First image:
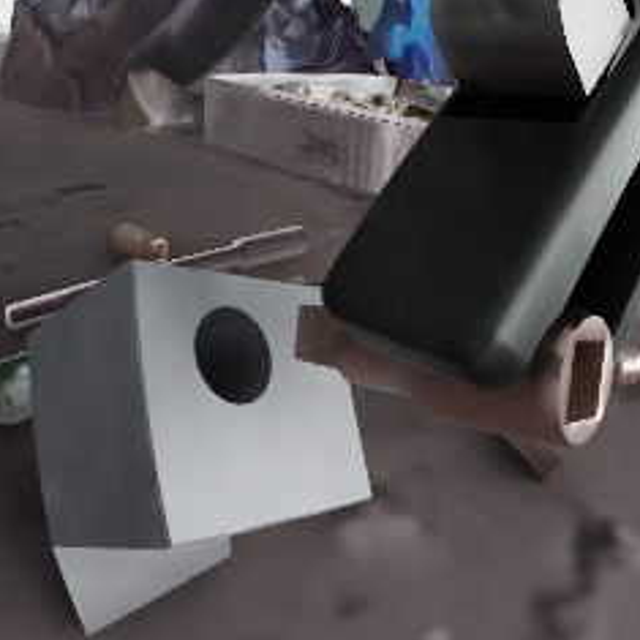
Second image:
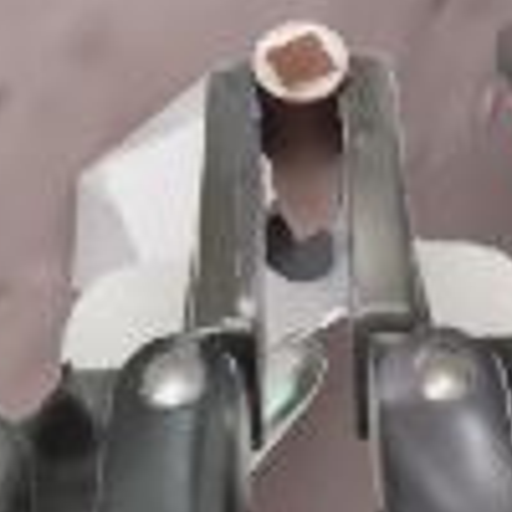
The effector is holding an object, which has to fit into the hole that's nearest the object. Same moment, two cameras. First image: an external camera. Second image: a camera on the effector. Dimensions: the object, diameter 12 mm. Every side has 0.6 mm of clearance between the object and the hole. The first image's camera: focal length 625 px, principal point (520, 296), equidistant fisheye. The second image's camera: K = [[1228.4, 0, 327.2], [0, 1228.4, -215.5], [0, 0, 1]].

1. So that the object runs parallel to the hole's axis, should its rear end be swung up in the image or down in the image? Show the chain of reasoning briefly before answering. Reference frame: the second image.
Leading end at (307, 214)
30 mm back along its center line: (301, 80)
If it were straight, that would be at (327, 173)
The difference has a component of 96.3 px up in the image
At about 8.7 px/mm, that's 96.3 / 8.7 = 11.1 mm
Its rear end leans asin(11.1 / 30) = 22° that way, so its leading end points down in the image
Answer: down
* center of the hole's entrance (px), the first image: (234, 354)
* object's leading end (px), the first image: (315, 332)
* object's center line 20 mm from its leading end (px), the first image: (453, 358)
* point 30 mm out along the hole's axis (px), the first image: (417, 287)
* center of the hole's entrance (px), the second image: (303, 234)
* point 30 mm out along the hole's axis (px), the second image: (320, 200)
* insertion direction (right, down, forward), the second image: [-0.09, 0.46, 0.88]
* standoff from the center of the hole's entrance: 14.9 mm
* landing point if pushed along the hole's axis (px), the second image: (300, 230)
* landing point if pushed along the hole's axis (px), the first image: (236, 360)
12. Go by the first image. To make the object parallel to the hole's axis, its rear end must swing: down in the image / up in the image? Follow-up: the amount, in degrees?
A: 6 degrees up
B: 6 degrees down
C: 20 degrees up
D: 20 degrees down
C
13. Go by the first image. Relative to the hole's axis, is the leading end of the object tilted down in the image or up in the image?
up
